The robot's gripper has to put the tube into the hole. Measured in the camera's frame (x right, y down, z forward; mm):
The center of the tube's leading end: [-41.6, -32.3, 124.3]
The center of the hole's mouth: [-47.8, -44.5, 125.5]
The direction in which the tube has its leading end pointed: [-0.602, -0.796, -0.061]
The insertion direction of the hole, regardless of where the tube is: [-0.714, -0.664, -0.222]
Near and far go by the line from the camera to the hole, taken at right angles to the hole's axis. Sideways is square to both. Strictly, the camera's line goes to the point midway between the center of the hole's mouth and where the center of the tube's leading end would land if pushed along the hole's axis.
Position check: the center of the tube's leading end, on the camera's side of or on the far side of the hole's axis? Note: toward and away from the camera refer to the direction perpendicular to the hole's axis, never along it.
camera's side
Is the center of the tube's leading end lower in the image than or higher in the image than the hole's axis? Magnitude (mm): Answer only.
4.8 mm lower
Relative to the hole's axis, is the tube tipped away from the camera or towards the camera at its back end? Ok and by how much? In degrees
9° towards
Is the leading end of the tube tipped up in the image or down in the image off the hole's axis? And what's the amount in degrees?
10° up
